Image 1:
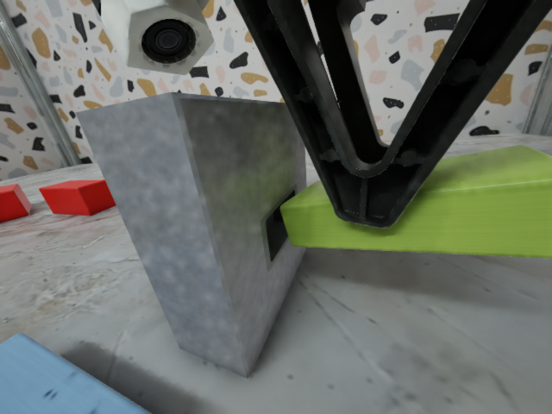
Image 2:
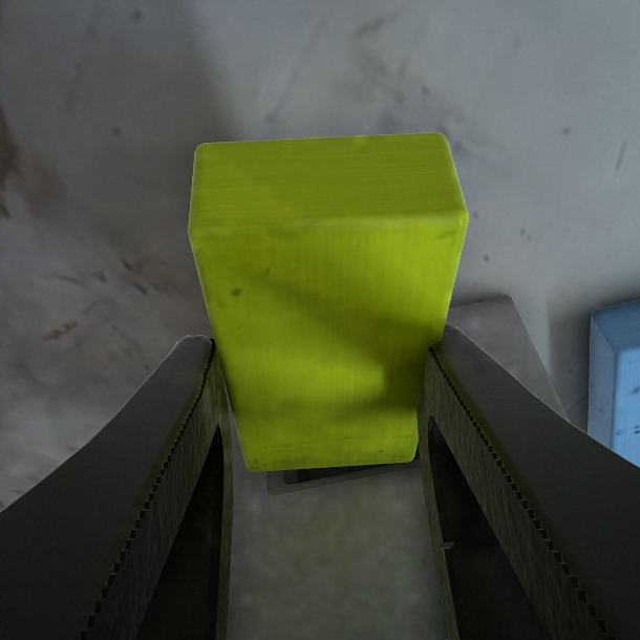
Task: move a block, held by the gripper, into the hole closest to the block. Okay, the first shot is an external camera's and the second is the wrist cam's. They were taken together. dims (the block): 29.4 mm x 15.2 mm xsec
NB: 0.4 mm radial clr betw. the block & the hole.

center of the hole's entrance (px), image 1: [284, 221]
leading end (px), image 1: [304, 210]
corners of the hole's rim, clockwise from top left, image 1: [294, 188], [297, 221], [271, 263], [265, 220]
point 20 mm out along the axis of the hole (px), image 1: [339, 226]
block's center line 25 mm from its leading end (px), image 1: [374, 204]
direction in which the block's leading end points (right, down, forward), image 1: [-0.78, 0.08, 0.62]
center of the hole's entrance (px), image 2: [360, 436]
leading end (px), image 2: [328, 430]
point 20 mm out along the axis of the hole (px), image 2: [337, 360]
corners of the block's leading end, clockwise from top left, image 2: [246, 399], [403, 390], [415, 464], [245, 475]
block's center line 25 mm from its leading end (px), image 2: [327, 351]
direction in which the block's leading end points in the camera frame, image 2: [0.01, 0.59, 0.81]
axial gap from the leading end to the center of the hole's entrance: 6 mm
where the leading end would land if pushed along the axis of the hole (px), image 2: [335, 453]
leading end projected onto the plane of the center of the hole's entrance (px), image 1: [288, 209]
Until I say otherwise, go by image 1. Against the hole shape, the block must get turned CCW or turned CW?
CCW
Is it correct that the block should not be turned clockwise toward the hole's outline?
Yes
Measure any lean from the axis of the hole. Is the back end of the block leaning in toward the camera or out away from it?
toward
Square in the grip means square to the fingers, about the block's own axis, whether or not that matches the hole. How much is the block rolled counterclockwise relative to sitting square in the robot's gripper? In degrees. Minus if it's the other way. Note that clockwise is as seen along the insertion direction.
1
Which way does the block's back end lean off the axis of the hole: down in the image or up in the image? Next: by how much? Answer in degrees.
up, 7°
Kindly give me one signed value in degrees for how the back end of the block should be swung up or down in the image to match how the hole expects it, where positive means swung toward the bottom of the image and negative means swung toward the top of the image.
+7°
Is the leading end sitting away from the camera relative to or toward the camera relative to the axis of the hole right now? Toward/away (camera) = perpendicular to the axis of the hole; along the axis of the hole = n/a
away
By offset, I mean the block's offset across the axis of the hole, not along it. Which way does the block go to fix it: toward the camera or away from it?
Toward the camera, 3 mm.
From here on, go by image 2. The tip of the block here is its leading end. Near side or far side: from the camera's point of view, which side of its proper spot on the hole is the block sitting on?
Near side
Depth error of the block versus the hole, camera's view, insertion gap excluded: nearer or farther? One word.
nearer
